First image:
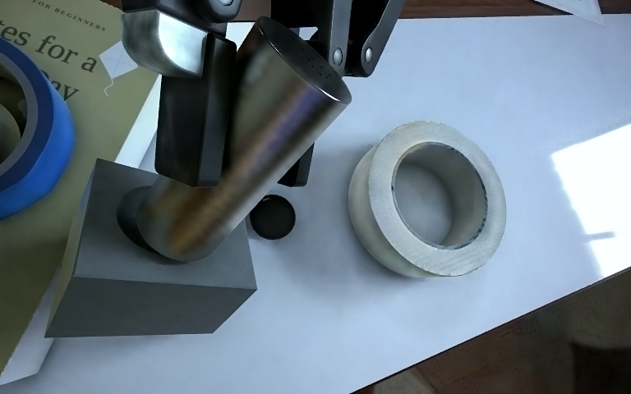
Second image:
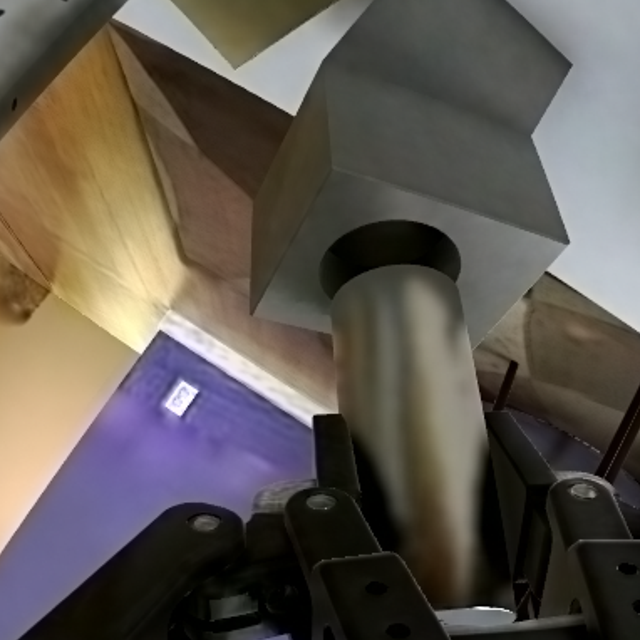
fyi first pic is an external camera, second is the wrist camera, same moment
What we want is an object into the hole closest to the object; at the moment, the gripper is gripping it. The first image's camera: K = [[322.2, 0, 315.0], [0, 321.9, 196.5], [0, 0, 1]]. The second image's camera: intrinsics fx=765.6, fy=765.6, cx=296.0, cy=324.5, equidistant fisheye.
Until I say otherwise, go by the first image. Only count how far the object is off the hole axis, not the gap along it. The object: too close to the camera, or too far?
Too close
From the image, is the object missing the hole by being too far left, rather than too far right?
No
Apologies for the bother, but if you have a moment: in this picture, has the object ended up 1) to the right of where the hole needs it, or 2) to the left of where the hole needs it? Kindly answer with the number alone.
1
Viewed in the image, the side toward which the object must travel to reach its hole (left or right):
Left
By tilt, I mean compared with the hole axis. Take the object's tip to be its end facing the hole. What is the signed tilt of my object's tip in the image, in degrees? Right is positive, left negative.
-3°
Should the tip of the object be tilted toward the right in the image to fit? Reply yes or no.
yes
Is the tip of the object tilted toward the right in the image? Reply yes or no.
no
